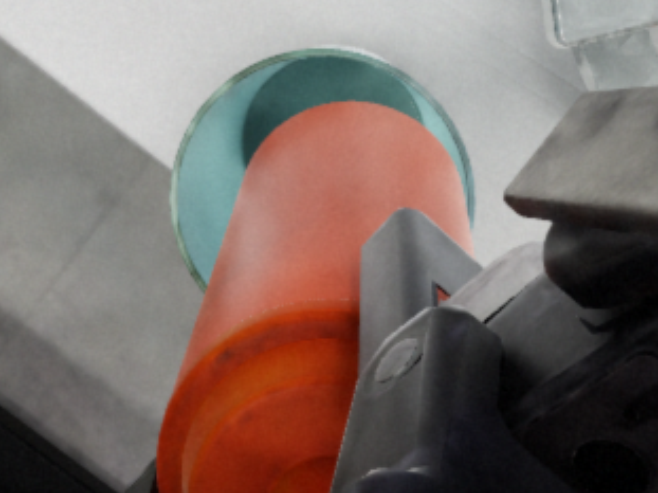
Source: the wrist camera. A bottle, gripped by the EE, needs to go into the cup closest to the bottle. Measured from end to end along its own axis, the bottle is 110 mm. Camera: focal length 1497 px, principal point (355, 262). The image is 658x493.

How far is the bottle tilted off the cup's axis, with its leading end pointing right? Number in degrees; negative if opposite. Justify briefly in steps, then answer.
Leading end at (351, 209)
50 mm back along its center line: (342, 338)
If it were straight, that would be at (346, 286)
The difference has a component of 3.6 px left
At about 8.39 px/mm, that's 3.6 / 8.39 = 0.4 mm
Its tail end leans asin(0.4 / 50) = 0° that way
=> 0
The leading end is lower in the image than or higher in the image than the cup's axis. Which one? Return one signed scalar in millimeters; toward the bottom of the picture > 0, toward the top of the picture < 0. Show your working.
Leading end at (351, 209), cup at (322, 203)
Gap along the axis ≈ 4.6 mm
Pushed straight in, it lands at (352, 203)
Its miss has a component of 0.7 px toward the bottom of the picture
Scale that way ≈ 6.39 px/mm
Offset = 0.7 / 6.39 = 0.1 mm
=> 0.1
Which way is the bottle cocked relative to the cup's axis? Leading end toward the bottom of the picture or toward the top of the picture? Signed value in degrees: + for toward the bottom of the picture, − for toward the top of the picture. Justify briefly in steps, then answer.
Leading end at (351, 209)
50 mm back along its center line: (342, 338)
If it were straight, that would be at (346, 286)
The difference has a component of 52.8 px toward the bottom of the picture
At about 8.13 px/mm, that's 52.8 / 8.13 = 6.5 mm
Its tail end leans asin(6.5 / 50) = 7° that way, so its leading end points toward the top of the picture
=> -7
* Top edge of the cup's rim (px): (321, 55)
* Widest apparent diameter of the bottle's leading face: 225 px
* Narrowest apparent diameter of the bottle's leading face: 213 px
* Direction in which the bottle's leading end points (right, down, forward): [0.02, -0.34, 0.94]
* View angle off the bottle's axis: 18°
